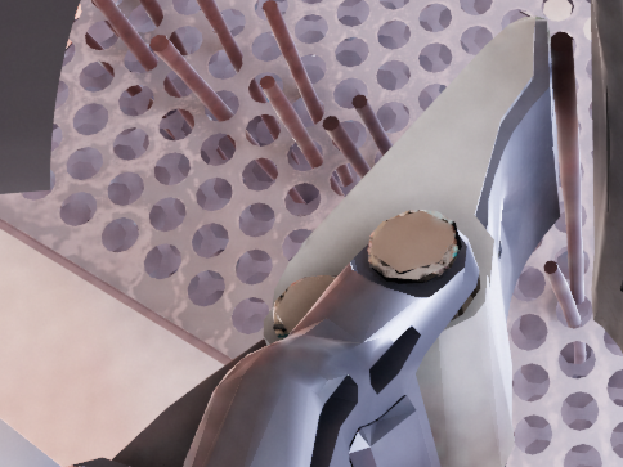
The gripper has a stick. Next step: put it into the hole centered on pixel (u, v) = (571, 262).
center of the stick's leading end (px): [577, 297]
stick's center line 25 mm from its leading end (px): [575, 264]
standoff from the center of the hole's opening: 4.1 mm
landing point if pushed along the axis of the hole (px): [577, 302]
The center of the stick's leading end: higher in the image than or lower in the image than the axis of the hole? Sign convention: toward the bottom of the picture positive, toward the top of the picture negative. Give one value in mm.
+8.9
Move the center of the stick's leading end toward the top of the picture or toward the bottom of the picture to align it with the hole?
up
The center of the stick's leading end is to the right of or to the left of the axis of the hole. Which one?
right
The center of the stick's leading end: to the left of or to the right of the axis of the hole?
right
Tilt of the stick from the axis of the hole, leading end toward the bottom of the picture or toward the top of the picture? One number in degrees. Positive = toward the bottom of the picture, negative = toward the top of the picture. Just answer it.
0
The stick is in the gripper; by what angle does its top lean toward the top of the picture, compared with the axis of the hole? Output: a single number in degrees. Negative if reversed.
0
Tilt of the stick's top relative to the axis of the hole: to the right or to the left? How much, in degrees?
0 degrees
